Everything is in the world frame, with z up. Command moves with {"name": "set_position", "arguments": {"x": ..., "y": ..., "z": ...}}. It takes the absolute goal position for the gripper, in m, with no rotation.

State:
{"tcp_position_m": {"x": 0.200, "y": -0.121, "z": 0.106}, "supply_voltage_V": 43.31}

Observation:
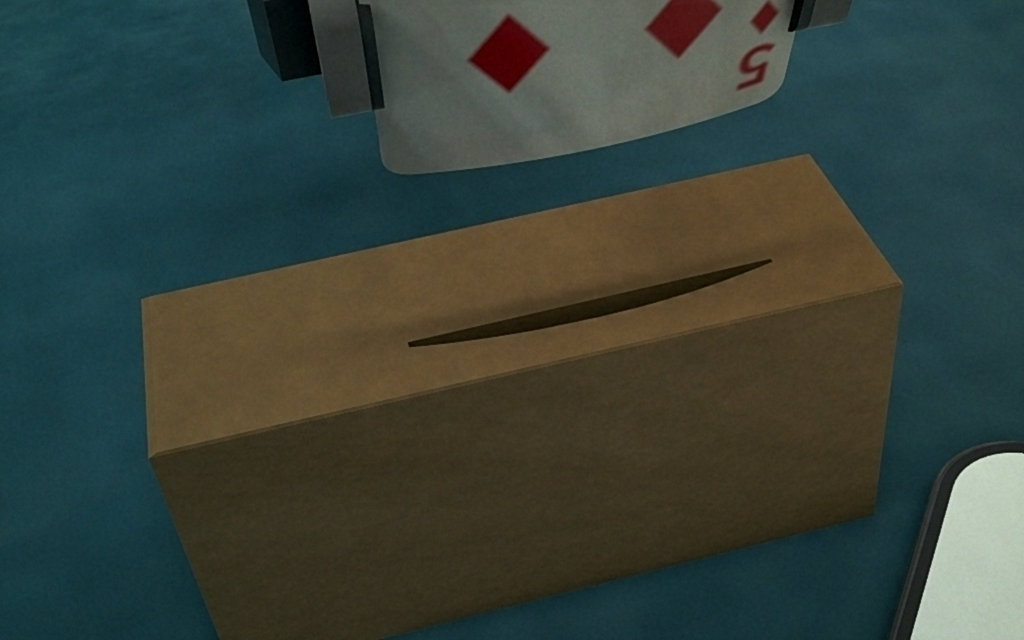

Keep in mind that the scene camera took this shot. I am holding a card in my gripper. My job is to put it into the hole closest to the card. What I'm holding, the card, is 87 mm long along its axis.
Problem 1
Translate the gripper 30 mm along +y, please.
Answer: {"name": "set_position", "arguments": {"x": 0.200, "y": -0.091, "z": 0.106}}

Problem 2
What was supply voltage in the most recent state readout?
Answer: 43.31 V
